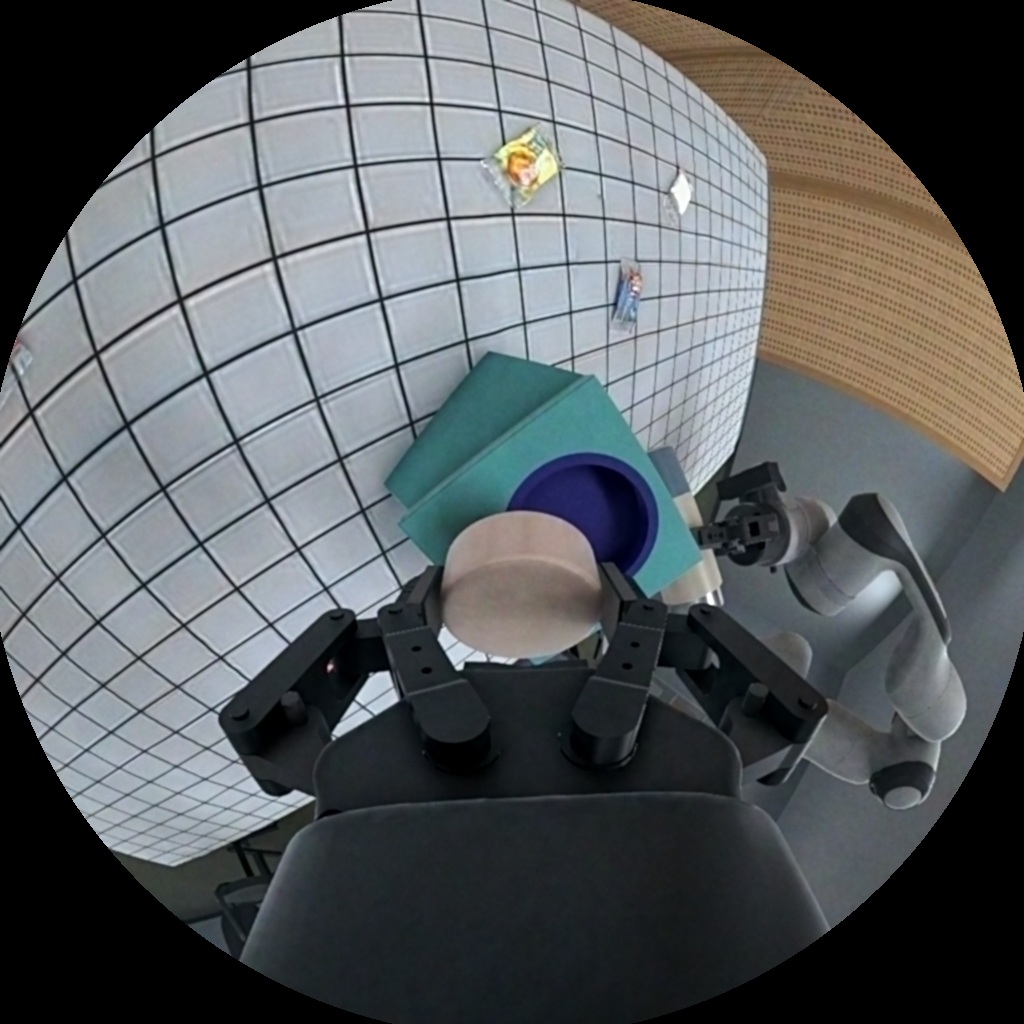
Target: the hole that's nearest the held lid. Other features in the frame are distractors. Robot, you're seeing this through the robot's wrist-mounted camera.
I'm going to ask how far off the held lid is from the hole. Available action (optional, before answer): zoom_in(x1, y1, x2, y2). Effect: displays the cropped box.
zoom_in(320, 350, 790, 820)
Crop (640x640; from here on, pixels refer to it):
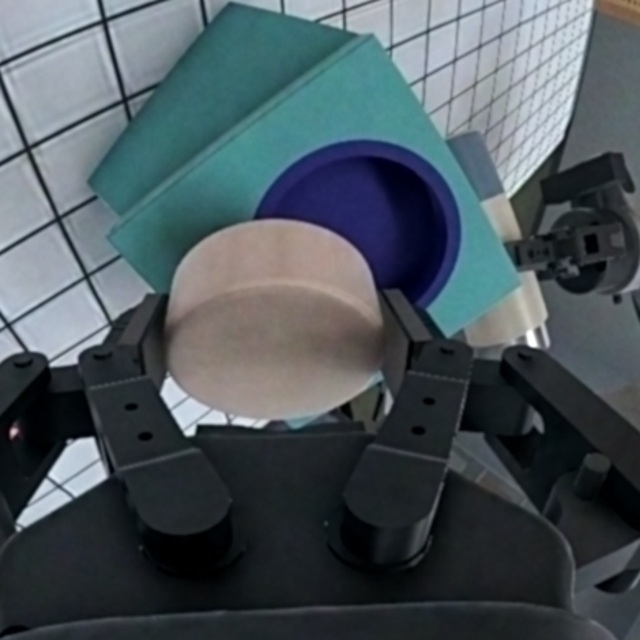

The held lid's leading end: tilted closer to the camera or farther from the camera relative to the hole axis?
Closer

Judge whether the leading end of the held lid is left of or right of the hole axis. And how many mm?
32 mm left

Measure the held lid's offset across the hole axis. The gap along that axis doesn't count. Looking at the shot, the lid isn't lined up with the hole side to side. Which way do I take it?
Right

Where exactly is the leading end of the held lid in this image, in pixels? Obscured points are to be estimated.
(272, 299)

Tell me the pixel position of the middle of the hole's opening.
(358, 248)

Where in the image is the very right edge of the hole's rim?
(447, 224)

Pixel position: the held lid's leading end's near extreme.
(242, 222)

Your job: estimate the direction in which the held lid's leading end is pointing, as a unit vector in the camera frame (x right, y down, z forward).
[-0.01, -0.59, 0.80]

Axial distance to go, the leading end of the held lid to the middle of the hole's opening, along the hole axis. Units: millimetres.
21 mm

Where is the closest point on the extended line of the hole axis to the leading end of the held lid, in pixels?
(371, 275)

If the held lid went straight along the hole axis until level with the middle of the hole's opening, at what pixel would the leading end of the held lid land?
(271, 270)
